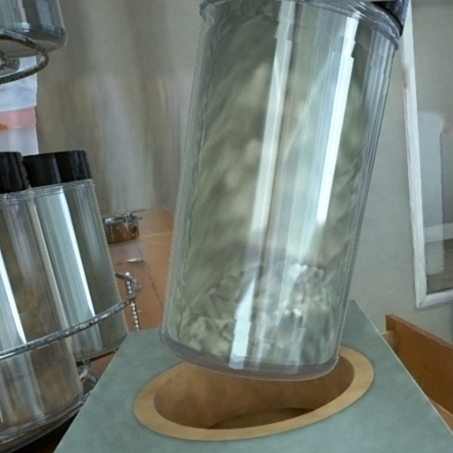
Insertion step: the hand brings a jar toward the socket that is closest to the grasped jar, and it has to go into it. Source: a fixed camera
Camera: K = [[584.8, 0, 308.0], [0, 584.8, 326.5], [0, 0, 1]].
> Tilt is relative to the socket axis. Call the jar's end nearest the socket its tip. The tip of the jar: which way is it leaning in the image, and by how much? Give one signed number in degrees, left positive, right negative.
17°
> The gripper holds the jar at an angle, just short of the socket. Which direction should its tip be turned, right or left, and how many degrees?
Right, 17 degrees
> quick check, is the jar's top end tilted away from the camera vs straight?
yes
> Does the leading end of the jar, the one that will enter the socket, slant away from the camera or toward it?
toward
